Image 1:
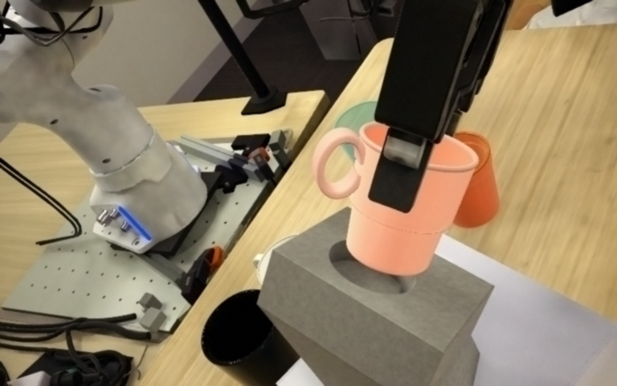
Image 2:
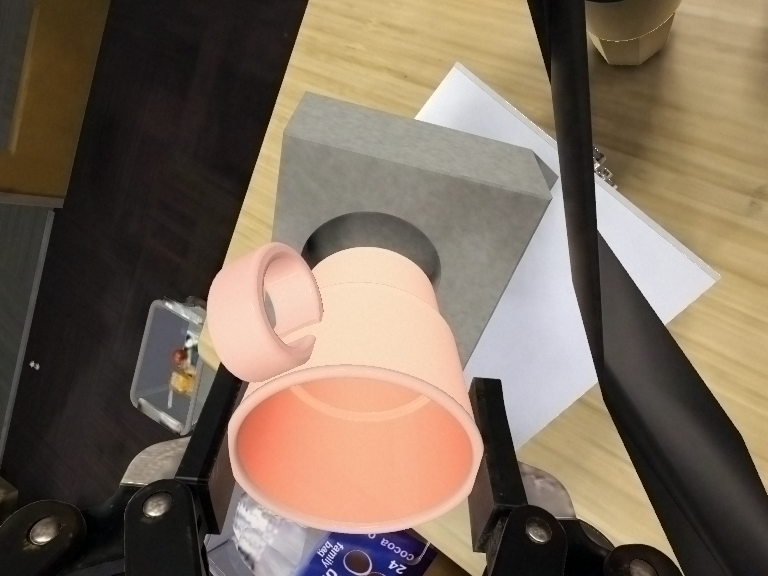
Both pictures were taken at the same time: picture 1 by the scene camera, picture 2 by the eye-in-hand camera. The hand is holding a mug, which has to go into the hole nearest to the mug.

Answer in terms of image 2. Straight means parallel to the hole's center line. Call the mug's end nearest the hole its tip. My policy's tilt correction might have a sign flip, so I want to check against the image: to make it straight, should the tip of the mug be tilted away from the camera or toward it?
The tip should be tilted toward the camera.
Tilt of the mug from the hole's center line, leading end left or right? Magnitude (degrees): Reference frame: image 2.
Left, 1.0 degrees
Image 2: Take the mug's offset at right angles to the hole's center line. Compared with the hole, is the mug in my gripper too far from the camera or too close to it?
It's too far from the camera.
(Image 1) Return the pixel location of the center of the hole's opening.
(372, 265)
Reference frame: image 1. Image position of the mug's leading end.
(387, 253)
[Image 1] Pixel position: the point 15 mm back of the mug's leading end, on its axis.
(393, 230)
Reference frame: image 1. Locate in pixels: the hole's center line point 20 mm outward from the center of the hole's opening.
(383, 235)
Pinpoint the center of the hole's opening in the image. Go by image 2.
(370, 273)
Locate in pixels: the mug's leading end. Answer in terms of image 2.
(368, 302)
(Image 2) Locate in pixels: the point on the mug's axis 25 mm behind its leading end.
(364, 350)
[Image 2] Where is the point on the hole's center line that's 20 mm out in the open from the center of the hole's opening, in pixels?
(365, 310)
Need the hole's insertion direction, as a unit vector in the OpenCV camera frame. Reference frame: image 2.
[0.05, -0.63, 0.78]
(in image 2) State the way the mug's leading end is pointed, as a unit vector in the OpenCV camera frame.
[0.03, -0.57, 0.82]
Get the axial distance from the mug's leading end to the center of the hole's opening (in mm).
10.3 mm
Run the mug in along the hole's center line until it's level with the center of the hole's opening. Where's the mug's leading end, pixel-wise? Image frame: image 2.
(370, 284)
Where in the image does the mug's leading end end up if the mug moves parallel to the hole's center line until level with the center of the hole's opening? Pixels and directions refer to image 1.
(381, 268)
